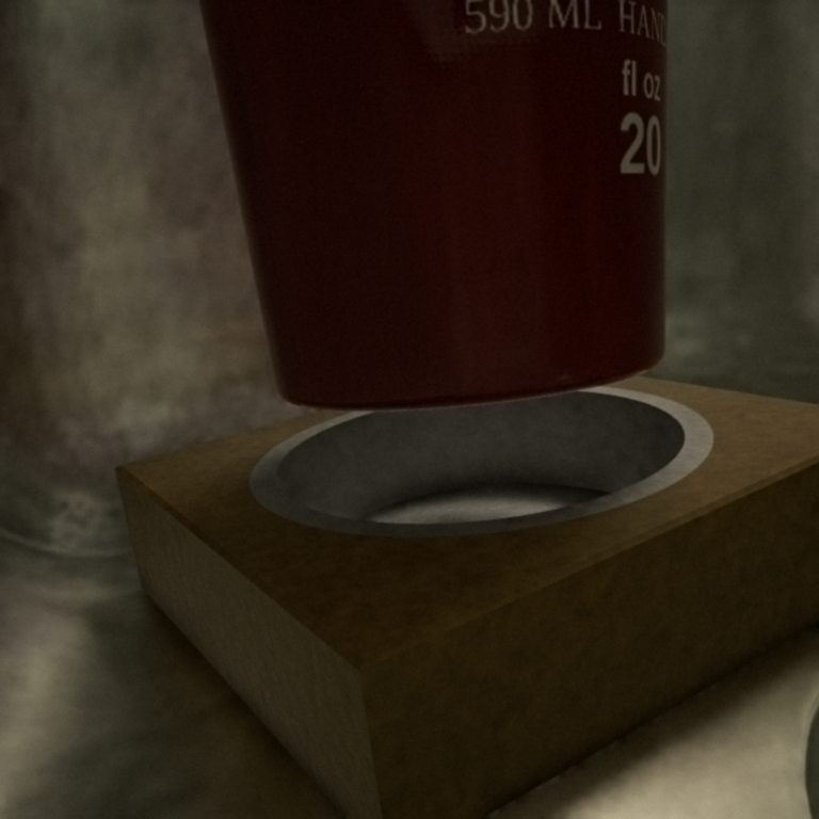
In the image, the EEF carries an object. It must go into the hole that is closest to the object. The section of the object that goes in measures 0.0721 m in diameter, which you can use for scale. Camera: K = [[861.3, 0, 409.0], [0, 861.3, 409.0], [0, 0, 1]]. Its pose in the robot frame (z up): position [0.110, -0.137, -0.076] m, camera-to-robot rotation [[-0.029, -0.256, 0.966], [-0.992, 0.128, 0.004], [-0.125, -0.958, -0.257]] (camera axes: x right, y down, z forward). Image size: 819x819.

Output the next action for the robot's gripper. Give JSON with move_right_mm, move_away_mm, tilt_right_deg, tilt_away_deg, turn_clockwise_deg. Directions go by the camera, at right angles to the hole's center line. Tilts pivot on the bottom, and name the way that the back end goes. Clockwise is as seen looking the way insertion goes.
{"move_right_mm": -0.1, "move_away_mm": 0.2, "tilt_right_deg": -1, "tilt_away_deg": -6, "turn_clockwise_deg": 0}
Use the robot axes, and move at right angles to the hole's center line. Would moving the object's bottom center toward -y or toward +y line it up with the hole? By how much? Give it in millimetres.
+y, 0.1 mm
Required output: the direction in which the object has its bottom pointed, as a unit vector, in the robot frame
[-0.10, 0.02, -1.00]
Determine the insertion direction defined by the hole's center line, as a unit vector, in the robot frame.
[0.00, 0.00, -1.00]
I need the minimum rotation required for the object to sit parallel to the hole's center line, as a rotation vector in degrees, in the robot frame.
[-1, -6, 0]
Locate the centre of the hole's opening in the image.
x=475, y=442
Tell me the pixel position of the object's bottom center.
x=468, y=376
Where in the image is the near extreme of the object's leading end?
x=472, y=408
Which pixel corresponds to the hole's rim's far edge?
x=469, y=393
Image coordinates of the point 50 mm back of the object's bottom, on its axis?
x=440, y=92
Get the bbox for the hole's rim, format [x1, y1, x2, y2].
[277, 389, 684, 523]
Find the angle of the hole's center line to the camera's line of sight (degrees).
72.4°
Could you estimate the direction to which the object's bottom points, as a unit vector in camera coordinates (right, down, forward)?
[0.11, 0.98, 0.16]
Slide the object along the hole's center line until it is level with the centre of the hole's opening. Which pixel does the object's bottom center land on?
x=475, y=443
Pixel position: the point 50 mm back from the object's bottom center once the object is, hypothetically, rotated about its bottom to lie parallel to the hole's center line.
x=436, y=89
